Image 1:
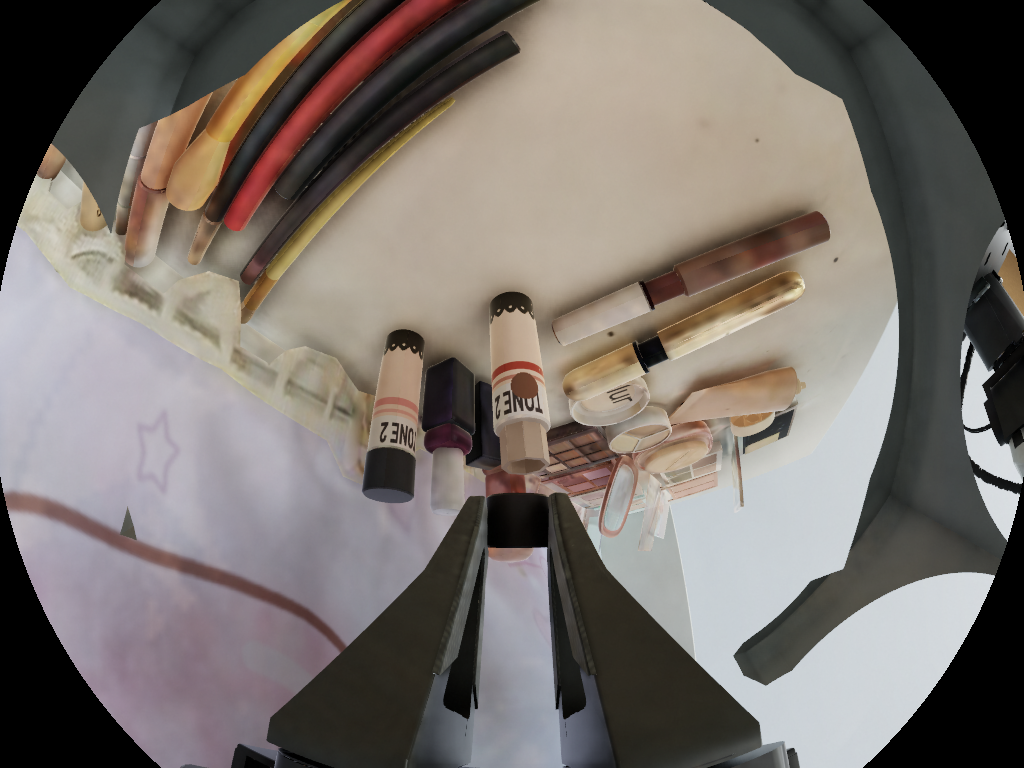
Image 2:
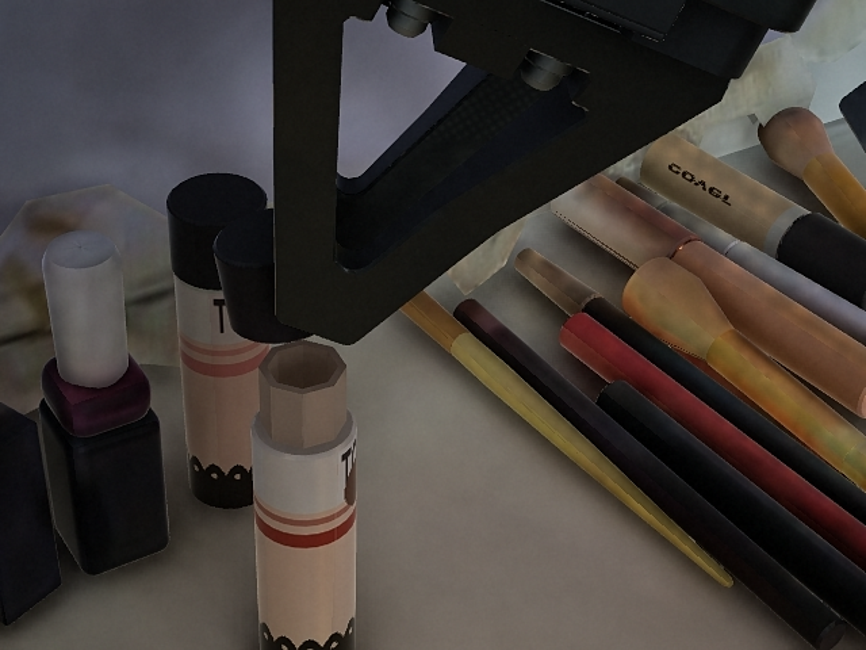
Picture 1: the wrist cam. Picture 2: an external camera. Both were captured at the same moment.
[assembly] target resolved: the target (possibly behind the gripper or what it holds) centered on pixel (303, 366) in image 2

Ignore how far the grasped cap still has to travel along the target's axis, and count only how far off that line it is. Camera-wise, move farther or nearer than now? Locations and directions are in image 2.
Nearer
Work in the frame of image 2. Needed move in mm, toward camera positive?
3.2 mm
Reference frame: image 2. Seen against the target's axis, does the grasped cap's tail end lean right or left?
Left
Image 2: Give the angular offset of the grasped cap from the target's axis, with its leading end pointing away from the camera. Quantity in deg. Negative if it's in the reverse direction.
-4
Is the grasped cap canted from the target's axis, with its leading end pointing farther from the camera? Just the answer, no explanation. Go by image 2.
No
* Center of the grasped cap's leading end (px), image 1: (517, 496)
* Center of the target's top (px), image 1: (525, 466)
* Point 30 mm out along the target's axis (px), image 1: (534, 561)
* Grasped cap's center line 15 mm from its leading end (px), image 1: (518, 544)
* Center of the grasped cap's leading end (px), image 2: (286, 314)
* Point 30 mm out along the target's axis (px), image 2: (300, 221)
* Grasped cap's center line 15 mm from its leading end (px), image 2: (271, 239)
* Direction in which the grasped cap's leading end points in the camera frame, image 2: [0.13, 0.83, 0.54]
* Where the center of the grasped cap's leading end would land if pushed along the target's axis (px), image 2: (287, 355)
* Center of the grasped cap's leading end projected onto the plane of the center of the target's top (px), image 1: (515, 470)
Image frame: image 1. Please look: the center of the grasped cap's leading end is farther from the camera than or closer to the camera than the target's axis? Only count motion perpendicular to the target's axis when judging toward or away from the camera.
Farther
